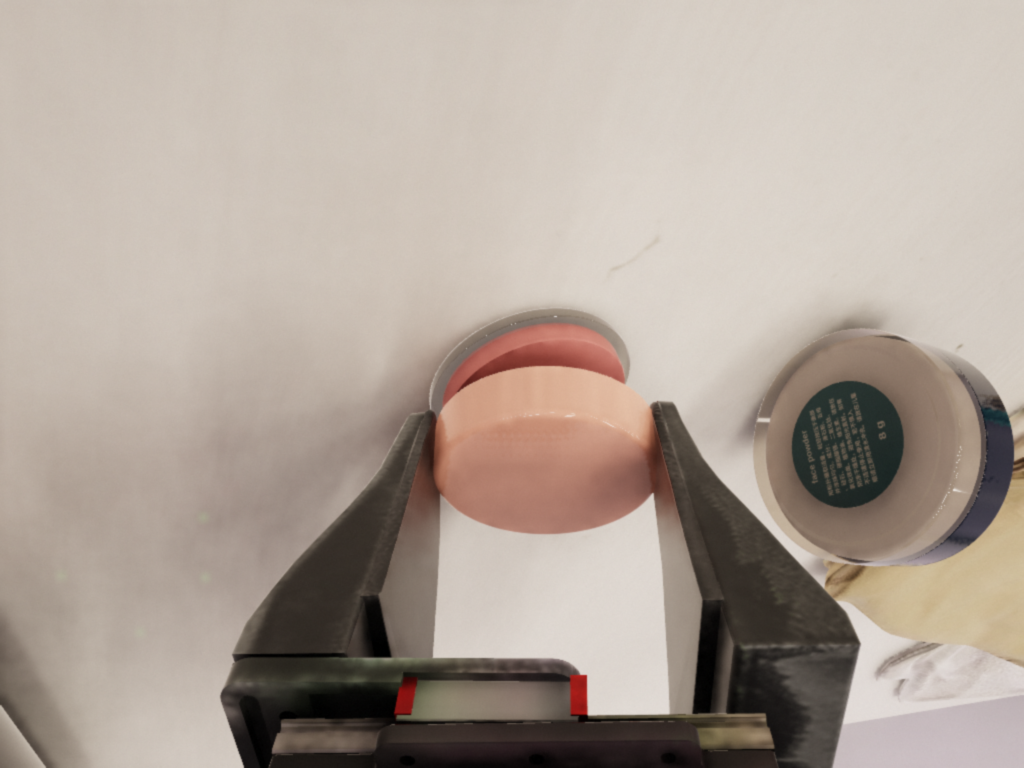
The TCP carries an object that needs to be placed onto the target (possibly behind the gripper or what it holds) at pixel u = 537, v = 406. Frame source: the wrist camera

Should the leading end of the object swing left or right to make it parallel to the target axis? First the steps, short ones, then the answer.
Leading end at (545, 436)
10 mm back along its center line: (546, 469)
If it were straight, that would be at (556, 467)
The difference has a component of 10.7 px left
At about 4.06 px/mm, that's 10.7 / 4.06 = 2.6 mm
Its tail end leans asin(2.6 / 10) = 15° that way, so its leading end points right
Final answer: left
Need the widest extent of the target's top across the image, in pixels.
185 px
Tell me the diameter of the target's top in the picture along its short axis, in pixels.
111 px
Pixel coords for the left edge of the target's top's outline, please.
(450, 437)
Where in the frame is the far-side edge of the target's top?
(555, 454)
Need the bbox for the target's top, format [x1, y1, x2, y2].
[446, 339, 626, 462]
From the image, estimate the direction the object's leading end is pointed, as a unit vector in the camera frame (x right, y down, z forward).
[0.01, -0.78, 0.63]
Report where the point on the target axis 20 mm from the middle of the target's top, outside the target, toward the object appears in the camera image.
(560, 467)
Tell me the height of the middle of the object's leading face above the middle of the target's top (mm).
9.7 mm
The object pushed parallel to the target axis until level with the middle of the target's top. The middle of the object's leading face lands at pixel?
(535, 407)
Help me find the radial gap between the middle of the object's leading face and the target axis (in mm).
0.8 mm
